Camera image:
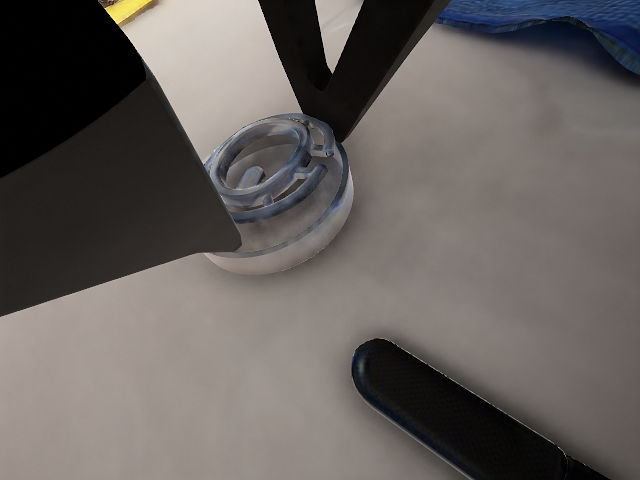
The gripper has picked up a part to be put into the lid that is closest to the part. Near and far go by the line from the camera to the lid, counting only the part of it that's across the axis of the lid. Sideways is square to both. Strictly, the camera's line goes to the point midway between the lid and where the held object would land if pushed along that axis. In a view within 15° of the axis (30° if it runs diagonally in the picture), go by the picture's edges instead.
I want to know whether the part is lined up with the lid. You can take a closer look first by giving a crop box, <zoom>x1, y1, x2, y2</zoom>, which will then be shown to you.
<zoom>100, 0, 480, 380</zoom>
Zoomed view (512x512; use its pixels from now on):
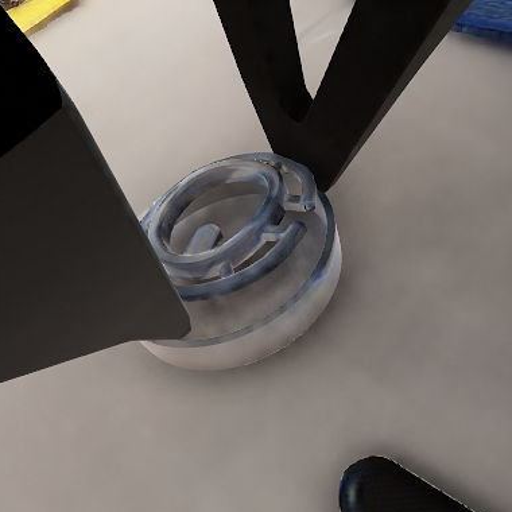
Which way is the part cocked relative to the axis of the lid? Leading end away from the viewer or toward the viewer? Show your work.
If it were straight, the part would be seen about 51° from end-on
It's seen about 57° from end-on
Its tail end leans 57 - 51 = 6° away from the viewer, so its leading end points toward the viewer
Answer: Toward
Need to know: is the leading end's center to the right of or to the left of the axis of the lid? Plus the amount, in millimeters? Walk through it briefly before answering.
Leading end at (226, 222), lid at (216, 244)
Gap along the axis ≈ 3.8 mm
Pushed straight in, it lands at (233, 236)
Its miss has a component of 18.3 px to the right
Scale that way ≈ 5.05 px/mm
Offset = 18.3 / 5.05 = 3.6 mm
Answer: Right, 3.6 mm
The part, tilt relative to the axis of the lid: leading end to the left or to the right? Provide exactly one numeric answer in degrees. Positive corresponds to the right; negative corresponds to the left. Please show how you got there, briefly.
Leading end at (226, 222)
10 mm back along its center line: (202, 180)
If it were straight, that would be at (205, 182)
The difference has a component of 2.7 px to the left
At about 5.66 px/mm, that's 2.7 / 5.66 = 0.5 mm
Its tail end leans asin(0.5 / 10) = 3° that way, so its leading end points to the right
Answer: 3
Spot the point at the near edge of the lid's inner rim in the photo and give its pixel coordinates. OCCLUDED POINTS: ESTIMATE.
(256, 322)
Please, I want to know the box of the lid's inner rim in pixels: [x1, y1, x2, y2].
[113, 168, 327, 340]
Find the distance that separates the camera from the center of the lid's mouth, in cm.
10.1 cm
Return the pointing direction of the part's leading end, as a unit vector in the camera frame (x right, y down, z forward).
[0.33, 0.60, 0.73]
